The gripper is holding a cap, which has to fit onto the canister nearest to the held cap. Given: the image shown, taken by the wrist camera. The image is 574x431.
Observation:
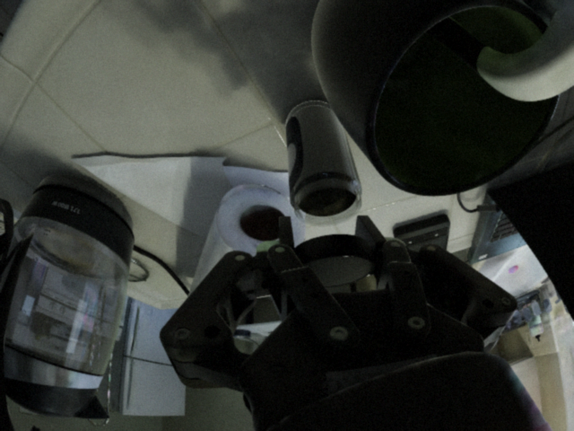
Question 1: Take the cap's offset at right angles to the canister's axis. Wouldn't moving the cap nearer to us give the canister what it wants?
Yes

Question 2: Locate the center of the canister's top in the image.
(327, 200)

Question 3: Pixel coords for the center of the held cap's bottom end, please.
(330, 254)

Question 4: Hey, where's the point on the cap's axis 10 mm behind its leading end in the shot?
(332, 271)

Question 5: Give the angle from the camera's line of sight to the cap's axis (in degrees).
65°

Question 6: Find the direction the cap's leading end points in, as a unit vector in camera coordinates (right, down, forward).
[-0.03, -0.83, 0.56]

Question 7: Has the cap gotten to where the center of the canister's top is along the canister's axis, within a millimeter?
no

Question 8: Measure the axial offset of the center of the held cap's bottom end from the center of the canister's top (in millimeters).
30.9 mm

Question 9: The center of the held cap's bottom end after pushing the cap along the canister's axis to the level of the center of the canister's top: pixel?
(324, 209)
